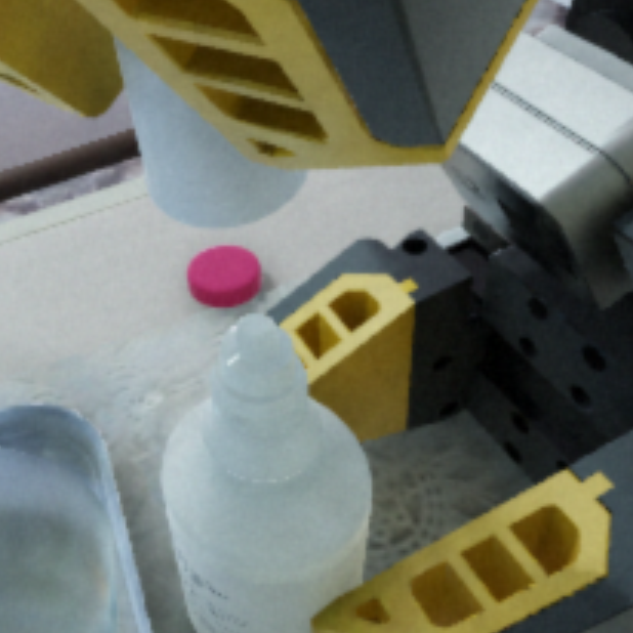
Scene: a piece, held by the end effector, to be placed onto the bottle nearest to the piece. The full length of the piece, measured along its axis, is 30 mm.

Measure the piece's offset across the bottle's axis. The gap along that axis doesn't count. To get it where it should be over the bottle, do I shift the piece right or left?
right

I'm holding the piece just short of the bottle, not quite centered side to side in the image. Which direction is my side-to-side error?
Leftward.

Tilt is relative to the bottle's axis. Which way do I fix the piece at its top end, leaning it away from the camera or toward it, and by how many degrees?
Away from the camera, 10°

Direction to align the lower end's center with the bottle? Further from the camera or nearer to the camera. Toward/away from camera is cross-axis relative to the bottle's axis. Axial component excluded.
Nearer

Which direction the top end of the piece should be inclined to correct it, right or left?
It should be inclined to the right.

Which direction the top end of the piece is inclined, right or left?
It is inclined to the left.
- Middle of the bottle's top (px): [255, 323]
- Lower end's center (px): [226, 165]
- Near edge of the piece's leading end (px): [231, 230]
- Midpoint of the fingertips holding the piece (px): [197, 97]
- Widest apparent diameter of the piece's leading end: 168 px
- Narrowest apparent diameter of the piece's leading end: 121 px
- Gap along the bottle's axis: 34 mm
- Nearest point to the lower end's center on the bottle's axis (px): [246, 173]
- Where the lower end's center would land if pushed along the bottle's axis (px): [238, 314]
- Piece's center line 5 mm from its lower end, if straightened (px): [224, 138]
